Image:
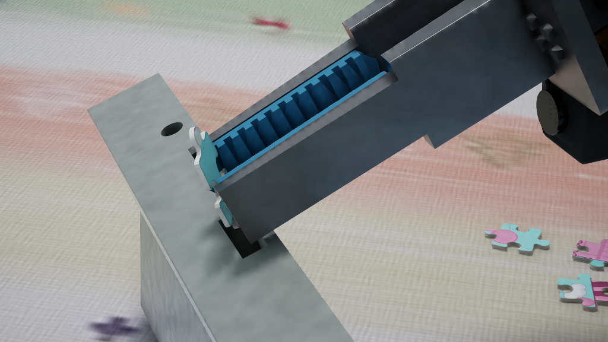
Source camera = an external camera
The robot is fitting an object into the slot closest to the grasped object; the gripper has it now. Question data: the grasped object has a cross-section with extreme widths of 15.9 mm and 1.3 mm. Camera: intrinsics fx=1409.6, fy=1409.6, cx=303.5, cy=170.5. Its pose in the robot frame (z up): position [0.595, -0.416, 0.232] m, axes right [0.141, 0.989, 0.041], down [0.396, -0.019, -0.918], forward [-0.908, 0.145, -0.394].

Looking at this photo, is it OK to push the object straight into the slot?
No. Roll the object 24° counterclockwise, as seen from its back end. Then slide it straight in.

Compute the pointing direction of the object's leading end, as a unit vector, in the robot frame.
[-0.09, 0.41, -0.91]

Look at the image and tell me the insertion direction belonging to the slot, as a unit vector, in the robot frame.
[-0.09, 0.41, -0.91]

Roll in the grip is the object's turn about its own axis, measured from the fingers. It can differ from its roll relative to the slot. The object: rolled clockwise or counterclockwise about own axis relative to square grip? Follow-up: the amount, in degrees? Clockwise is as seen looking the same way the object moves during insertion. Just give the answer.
Clockwise, 24°

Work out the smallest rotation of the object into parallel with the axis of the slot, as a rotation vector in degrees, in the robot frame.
[0, 0, 0]

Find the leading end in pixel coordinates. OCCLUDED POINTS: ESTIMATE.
(239, 225)

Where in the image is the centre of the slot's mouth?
(242, 232)

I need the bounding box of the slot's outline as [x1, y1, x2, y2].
[217, 208, 268, 258]

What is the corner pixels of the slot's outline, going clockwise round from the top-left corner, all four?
(217, 220), (241, 208), (268, 245), (242, 258)

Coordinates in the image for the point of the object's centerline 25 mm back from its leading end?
(198, 144)

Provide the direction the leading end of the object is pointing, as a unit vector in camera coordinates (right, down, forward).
[0.36, 0.79, 0.50]

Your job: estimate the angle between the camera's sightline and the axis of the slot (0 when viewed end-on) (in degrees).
59°

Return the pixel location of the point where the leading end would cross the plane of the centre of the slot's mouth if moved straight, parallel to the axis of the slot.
(242, 231)

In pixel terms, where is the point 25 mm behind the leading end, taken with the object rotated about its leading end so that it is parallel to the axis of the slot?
(199, 144)

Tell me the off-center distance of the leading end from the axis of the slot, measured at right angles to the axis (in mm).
0.4 mm
